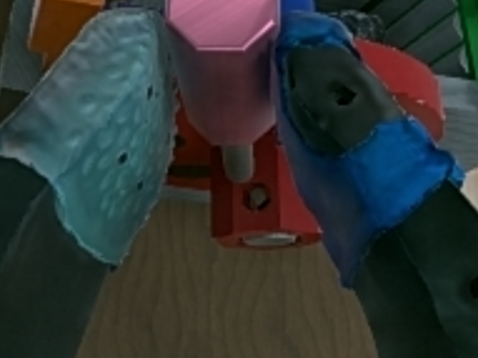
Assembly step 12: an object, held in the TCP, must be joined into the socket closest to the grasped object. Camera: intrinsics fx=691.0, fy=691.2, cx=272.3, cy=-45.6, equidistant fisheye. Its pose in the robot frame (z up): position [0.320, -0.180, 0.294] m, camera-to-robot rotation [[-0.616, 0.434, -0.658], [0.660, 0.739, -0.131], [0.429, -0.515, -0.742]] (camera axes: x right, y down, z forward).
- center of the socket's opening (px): (256, 196)
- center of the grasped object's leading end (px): (239, 173)
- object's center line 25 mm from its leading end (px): (234, 120)
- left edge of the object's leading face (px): (227, 172)
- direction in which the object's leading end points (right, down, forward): [-0.01, 0.59, 0.81]
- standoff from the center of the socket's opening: 12.2 mm
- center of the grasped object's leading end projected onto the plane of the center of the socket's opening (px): (255, 189)
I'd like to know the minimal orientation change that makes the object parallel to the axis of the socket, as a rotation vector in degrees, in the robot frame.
[8, 10, 1]
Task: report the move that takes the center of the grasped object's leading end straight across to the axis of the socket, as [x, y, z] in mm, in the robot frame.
[1.0, 1.2, 0.1]
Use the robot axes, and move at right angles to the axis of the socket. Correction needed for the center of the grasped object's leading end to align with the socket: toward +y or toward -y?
+y
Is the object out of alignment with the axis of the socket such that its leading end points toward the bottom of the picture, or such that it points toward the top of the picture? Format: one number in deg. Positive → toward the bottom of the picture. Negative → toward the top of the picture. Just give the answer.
2.4
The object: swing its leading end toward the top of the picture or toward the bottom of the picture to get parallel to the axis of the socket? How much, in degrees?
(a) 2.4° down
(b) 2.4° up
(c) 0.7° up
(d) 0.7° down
b
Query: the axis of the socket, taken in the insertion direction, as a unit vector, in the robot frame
[-0.43, 0.43, -0.80]
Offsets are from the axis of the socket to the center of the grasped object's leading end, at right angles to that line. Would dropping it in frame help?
Yes
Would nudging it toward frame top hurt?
Yes
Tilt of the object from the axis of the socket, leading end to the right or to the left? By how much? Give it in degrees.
12.2° left
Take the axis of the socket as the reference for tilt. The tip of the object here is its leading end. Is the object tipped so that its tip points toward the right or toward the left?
Its tip points toward the left.
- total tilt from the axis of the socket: 12.4°
